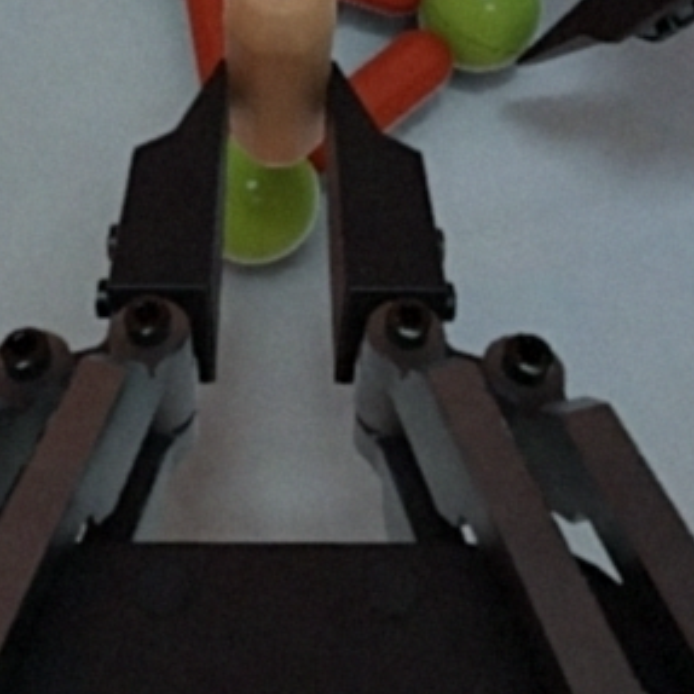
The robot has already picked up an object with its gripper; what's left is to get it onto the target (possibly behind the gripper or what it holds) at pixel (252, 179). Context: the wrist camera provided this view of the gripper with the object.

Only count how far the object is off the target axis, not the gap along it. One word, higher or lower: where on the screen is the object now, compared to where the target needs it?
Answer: lower
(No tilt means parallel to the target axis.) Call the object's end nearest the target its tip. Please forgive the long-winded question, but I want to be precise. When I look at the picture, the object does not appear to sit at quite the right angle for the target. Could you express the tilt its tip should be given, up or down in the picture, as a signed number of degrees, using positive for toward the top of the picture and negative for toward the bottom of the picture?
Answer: +11°
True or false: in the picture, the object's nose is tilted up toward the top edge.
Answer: False
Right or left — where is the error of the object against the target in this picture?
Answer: Right
